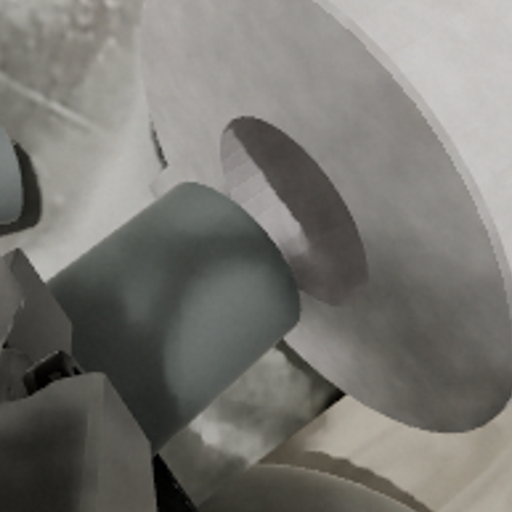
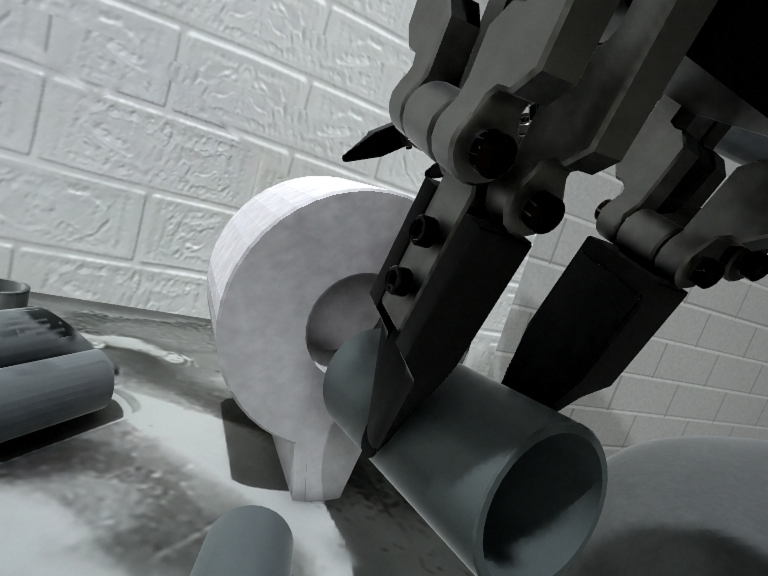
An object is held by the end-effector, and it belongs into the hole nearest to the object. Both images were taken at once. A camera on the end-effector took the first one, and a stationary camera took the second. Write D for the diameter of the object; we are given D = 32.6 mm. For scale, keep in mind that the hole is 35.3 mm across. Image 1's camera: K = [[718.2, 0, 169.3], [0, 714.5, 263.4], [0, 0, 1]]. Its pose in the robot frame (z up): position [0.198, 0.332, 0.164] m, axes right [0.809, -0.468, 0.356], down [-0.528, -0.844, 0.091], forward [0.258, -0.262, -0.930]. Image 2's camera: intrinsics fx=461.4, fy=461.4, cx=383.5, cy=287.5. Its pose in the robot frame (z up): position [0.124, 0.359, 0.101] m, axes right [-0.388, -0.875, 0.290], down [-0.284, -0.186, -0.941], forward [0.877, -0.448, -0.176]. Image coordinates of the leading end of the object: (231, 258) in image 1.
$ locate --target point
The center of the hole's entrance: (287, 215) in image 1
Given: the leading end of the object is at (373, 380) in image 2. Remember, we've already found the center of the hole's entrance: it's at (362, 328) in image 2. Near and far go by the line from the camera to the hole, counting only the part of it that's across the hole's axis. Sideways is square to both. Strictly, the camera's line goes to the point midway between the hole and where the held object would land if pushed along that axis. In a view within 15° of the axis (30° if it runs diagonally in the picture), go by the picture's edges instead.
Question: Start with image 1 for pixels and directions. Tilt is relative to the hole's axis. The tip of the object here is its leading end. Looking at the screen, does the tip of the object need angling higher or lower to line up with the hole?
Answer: Lower
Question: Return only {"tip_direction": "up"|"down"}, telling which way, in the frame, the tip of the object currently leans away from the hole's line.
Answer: {"tip_direction": "up"}
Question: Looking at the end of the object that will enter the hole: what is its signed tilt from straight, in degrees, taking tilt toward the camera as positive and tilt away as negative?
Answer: -6°
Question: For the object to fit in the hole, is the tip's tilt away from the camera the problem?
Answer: Yes
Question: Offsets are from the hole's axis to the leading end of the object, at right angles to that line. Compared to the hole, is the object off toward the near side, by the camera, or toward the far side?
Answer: Toward the far side, 14 mm.
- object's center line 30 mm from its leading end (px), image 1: (102, 364)
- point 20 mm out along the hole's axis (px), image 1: (188, 281)
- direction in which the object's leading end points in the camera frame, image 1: [0.73, -0.58, 0.37]
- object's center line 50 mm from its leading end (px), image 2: (480, 461)
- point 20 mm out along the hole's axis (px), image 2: (388, 355)
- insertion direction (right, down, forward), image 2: [-0.39, -0.28, 0.88]
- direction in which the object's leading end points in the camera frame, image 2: [-0.47, -0.16, 0.87]
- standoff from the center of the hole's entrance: 7 mm
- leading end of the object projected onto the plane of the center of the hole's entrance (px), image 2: (365, 370)
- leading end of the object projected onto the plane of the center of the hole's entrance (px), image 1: (262, 238)
